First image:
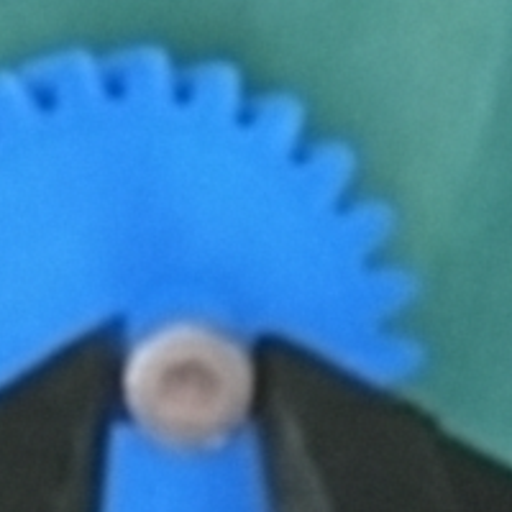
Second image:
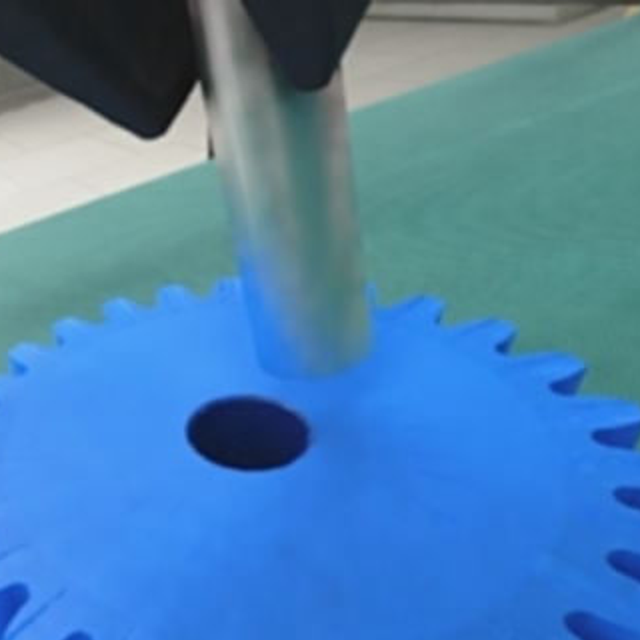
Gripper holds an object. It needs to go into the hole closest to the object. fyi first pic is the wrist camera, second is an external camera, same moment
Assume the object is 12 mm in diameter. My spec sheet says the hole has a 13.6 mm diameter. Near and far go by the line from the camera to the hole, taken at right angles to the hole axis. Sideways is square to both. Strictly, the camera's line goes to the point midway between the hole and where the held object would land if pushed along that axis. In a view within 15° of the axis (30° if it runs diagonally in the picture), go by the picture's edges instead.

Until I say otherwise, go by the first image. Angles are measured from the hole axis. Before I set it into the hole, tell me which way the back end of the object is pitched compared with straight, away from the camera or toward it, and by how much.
Toward the camera by 13°
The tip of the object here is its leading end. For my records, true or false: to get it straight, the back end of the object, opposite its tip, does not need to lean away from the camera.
False
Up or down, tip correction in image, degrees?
Down 7°
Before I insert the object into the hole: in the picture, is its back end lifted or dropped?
Dropped
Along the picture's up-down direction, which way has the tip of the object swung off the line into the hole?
Upward
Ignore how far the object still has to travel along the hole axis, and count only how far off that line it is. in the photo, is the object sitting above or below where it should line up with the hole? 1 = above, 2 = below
1
